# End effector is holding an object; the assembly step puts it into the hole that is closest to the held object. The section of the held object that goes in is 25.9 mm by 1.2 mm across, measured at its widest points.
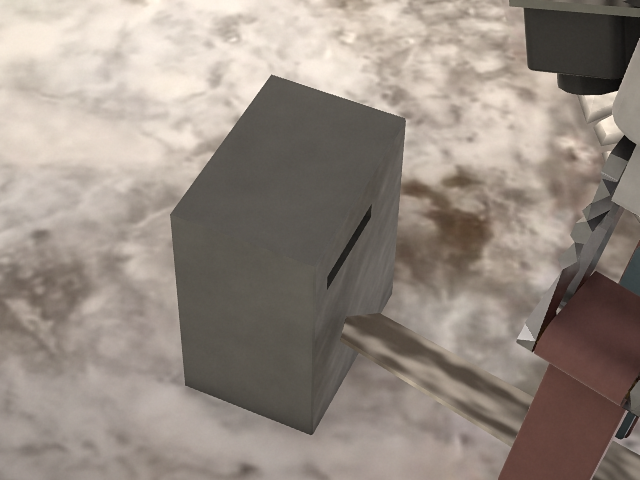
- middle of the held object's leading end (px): (345, 318)
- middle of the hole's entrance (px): (349, 246)
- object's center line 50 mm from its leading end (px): (496, 405)
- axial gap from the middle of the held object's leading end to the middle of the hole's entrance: 4.3 mm
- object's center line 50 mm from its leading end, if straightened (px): (510, 379)
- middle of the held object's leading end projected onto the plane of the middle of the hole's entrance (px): (332, 313)
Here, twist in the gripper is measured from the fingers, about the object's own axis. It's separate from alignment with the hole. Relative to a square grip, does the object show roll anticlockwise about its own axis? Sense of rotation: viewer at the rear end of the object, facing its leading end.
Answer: no
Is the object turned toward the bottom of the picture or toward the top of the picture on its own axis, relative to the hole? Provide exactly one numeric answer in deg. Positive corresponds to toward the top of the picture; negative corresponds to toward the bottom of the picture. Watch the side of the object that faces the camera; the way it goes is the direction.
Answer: 27
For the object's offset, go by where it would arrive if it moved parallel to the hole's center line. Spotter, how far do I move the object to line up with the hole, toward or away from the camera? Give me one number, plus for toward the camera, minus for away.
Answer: +7.1 mm
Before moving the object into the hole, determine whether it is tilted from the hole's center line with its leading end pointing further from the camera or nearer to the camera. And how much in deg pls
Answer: further, 4 deg
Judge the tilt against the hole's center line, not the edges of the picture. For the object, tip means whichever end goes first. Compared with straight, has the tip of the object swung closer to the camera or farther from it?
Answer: farther
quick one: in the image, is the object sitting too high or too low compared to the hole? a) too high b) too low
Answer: b
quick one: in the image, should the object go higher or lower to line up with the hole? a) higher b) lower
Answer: a
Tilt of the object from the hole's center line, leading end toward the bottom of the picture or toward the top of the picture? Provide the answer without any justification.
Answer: up
